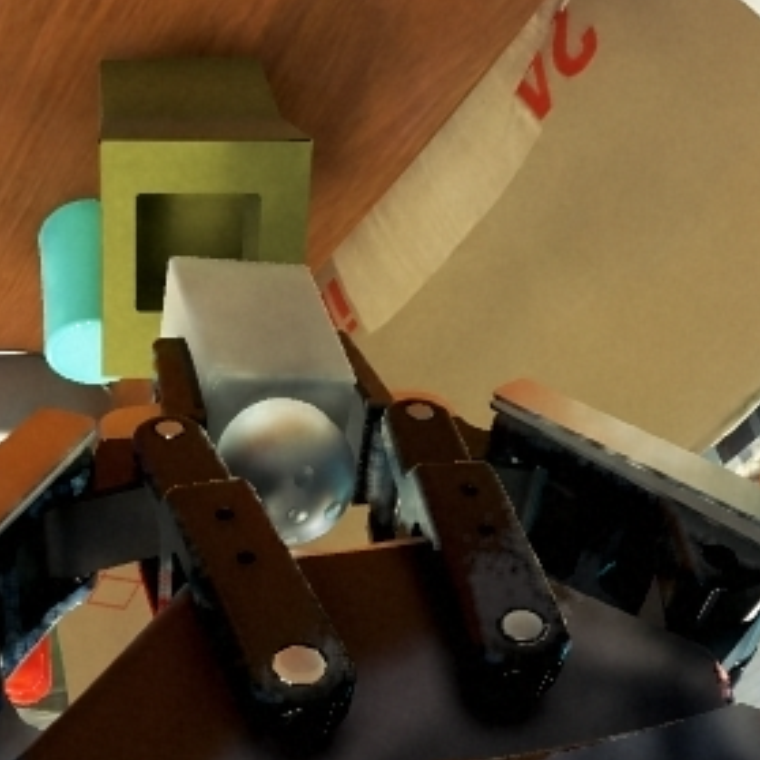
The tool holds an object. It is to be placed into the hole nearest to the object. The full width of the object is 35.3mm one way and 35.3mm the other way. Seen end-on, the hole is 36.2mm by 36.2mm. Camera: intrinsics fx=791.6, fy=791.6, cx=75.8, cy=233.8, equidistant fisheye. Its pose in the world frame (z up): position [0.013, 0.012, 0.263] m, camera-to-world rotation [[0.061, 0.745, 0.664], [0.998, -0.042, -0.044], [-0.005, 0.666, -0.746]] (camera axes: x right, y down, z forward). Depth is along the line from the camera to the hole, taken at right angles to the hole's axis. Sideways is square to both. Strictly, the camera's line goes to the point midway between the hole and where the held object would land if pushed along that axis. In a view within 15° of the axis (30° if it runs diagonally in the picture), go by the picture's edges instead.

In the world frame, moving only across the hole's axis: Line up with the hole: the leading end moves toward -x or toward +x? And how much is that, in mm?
6.9 mm -x

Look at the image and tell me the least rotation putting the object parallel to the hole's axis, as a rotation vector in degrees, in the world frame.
[1, 0, 0]

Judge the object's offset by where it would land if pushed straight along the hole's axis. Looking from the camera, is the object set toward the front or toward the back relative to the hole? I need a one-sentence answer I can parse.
It is set toward the back.

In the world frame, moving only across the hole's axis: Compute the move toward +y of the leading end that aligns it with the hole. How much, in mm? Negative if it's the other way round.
-5.0

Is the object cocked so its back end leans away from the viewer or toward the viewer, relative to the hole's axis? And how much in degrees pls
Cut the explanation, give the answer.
0.7° away

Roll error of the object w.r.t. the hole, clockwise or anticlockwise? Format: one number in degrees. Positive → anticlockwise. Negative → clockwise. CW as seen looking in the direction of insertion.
-4.9

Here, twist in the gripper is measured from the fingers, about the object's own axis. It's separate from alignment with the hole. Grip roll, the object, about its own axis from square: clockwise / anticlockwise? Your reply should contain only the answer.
Clockwise

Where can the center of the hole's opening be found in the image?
x=197, y=253

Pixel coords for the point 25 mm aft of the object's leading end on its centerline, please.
x=246, y=369

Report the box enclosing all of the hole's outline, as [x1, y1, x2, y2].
[135, 193, 261, 312]

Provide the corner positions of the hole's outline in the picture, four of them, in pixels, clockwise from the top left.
x=135, y=193, x=261, y=193, x=255, y=311, x=135, y=312

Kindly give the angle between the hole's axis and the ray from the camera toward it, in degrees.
18.7

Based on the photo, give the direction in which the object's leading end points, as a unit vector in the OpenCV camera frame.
[0.03, -0.29, 0.96]

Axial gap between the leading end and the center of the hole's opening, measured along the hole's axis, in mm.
35.7 mm

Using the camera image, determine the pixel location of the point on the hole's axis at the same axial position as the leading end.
x=211, y=297

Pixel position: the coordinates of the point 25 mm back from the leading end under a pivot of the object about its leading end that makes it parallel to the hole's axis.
x=245, y=369

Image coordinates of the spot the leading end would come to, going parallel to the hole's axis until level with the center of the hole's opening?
x=214, y=278
